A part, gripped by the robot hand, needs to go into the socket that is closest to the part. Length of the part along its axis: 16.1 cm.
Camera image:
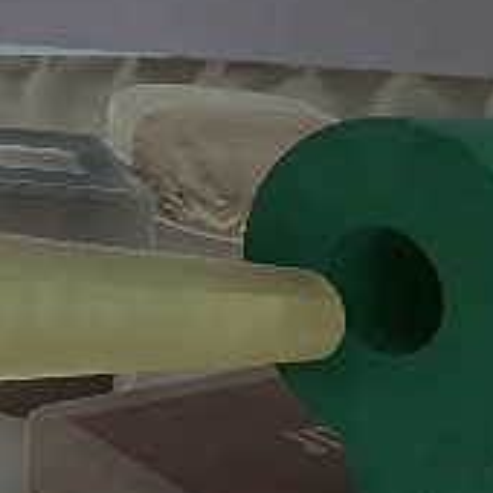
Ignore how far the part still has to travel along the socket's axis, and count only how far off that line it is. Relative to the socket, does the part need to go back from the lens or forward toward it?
Forward toward the lens, 1.9 mm.

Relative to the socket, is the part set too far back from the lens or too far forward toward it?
Too far back from the lens, 1.9 mm.

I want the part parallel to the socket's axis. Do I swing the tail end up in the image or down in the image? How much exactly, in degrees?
6 deg down

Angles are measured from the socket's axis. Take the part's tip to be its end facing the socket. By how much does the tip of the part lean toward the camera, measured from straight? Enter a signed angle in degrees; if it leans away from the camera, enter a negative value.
3°

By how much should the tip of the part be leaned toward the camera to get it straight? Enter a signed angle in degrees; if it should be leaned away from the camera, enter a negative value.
-3°

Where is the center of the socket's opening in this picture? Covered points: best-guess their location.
(382, 289)

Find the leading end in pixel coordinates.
(317, 314)

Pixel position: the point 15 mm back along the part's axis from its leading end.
(168, 311)

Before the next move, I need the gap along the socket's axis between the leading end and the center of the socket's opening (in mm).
6.0

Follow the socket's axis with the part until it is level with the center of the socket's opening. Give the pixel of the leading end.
(367, 308)

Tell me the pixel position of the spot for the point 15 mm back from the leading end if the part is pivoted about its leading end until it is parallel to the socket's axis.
(180, 330)

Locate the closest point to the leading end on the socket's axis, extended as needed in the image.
(331, 295)
